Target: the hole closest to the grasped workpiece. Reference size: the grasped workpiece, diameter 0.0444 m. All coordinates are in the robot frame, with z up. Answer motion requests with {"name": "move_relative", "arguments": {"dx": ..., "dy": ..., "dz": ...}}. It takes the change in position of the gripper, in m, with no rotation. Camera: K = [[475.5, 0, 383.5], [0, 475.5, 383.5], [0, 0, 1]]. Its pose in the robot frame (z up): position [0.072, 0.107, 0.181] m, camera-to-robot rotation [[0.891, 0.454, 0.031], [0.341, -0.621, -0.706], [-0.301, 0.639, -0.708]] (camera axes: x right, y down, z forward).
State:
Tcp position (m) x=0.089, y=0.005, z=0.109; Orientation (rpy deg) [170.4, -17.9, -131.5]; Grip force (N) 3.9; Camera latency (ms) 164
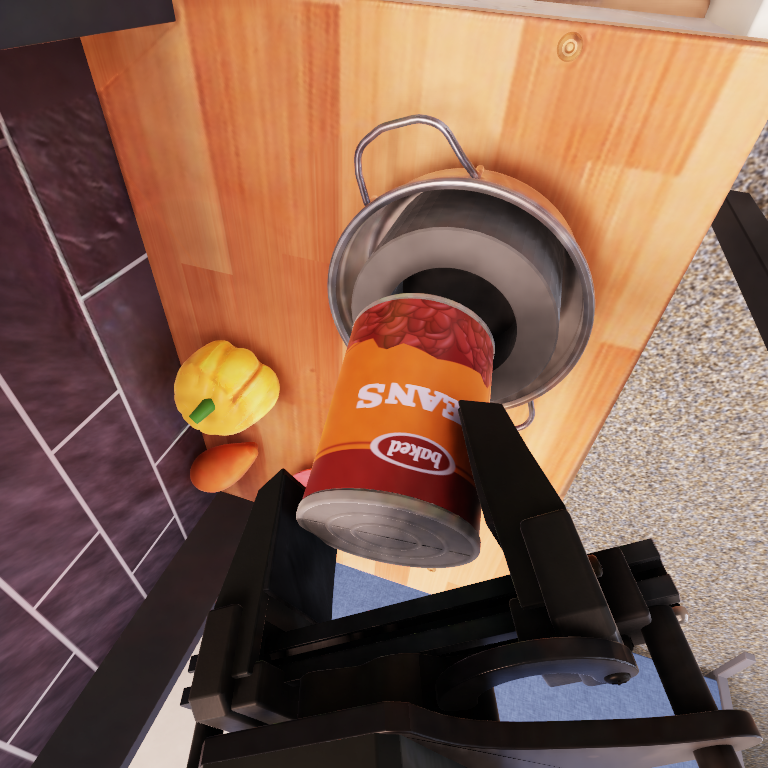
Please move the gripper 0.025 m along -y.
{"name": "move_relative", "arguments": {"dx": 0.000, "dy": -0.025, "dz": 0.000}}
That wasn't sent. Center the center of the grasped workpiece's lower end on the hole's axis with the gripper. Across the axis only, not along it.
{"name": "move_relative", "arguments": {"dx": 0.006, "dy": -0.002, "dz": 0.000}}
